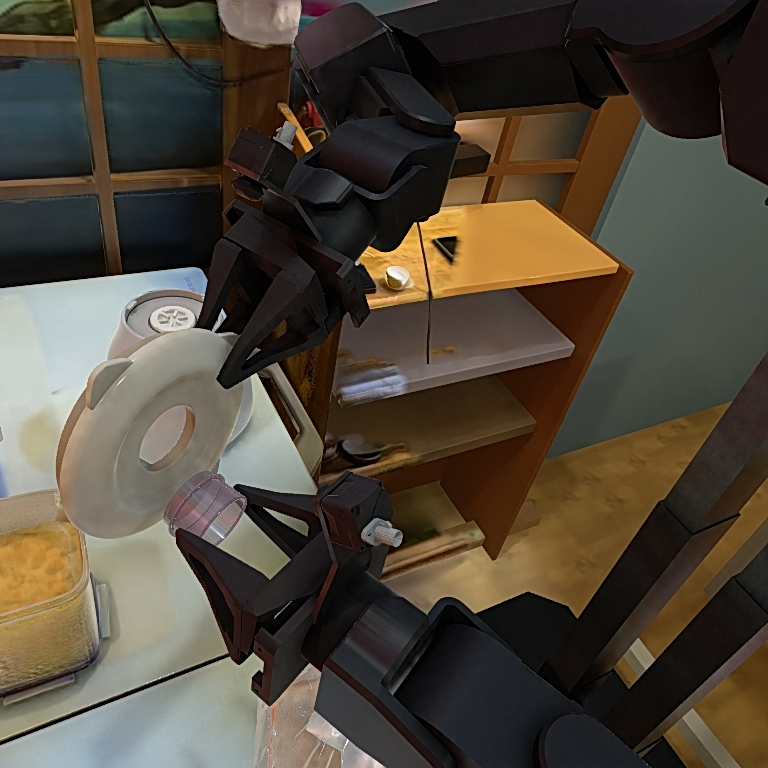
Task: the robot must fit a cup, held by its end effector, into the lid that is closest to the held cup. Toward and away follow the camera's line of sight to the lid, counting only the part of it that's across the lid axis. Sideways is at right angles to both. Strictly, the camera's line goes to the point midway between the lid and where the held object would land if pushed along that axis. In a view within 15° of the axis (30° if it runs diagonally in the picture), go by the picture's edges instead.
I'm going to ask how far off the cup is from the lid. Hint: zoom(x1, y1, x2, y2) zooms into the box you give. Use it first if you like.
zoom(10, 350, 340, 680)
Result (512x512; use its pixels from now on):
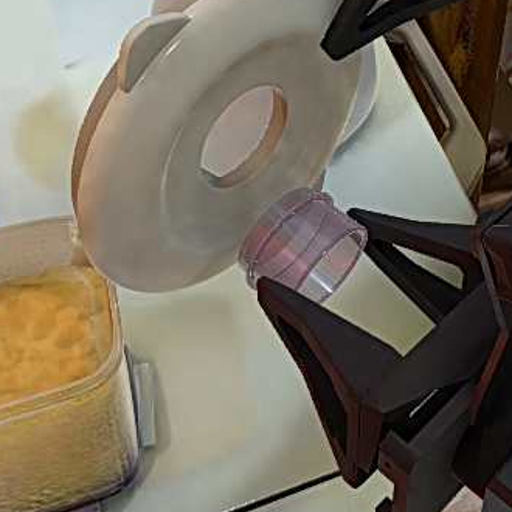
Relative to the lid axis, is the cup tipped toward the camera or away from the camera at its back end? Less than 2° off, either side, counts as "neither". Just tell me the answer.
Away
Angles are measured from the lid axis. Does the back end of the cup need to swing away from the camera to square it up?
No
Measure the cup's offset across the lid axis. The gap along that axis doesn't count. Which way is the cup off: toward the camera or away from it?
Away from the camera, 26.0 mm.
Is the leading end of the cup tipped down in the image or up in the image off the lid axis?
Up
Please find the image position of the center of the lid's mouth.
(257,144)
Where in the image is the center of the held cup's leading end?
(276,228)
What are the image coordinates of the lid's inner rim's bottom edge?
(185,246)
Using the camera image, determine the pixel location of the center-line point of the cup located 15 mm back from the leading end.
(303,250)
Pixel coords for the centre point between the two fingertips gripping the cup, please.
(305,251)
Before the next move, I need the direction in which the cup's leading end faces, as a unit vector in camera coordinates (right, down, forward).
[-0.80, -0.55, 0.24]
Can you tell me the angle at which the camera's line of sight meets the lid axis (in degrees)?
58°
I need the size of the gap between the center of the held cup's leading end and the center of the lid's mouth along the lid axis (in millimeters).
13.1 mm
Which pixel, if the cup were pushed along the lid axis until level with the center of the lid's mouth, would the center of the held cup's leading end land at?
(251,213)
